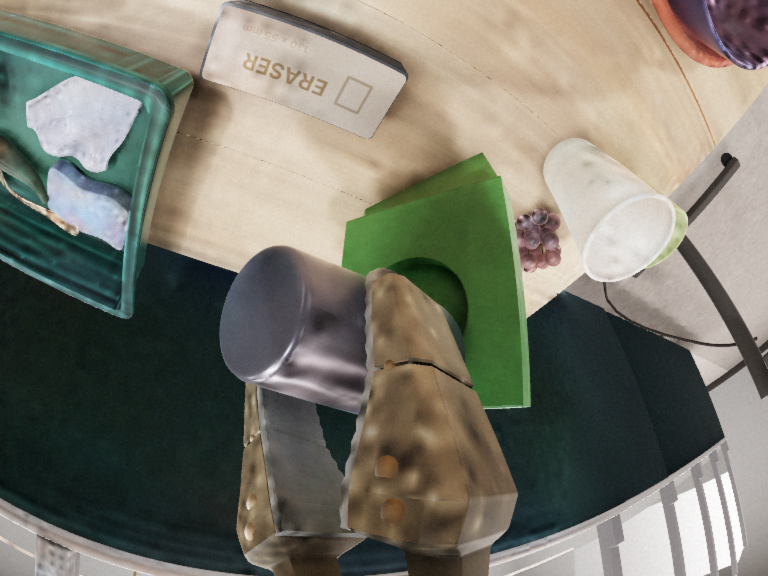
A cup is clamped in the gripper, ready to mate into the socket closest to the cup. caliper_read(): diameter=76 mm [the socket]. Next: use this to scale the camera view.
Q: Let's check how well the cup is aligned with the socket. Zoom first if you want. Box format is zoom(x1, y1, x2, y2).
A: zoom(190, 160, 520, 490)
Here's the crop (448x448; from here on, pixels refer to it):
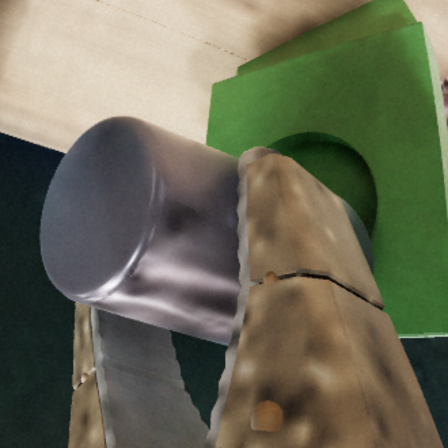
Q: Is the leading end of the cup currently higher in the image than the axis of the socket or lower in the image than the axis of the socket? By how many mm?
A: Lower, 24.0 mm
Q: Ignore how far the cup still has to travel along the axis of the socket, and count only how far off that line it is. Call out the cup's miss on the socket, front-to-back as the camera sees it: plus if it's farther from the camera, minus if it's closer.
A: -10.0 mm
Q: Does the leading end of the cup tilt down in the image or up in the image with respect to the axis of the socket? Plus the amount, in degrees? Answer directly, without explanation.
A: 0°
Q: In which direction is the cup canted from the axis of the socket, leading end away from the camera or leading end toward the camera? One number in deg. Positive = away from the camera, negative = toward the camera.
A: +1
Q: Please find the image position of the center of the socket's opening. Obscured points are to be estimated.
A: (294, 211)
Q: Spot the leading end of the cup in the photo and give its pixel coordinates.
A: (289, 271)
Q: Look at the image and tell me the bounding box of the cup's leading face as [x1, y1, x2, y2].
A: [218, 186, 374, 359]
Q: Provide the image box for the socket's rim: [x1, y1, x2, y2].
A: [224, 131, 377, 298]
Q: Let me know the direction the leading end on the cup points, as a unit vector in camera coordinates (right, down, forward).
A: [0.53, 0.32, 0.78]
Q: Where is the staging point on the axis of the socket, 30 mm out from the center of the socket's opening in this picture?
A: (256, 191)
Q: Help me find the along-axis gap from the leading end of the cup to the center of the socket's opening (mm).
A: 0.6 mm
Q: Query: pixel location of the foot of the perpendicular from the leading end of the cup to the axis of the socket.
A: (293, 211)
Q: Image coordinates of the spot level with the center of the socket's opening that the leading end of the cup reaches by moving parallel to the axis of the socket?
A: (289, 271)
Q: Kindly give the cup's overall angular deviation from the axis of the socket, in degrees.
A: 1°
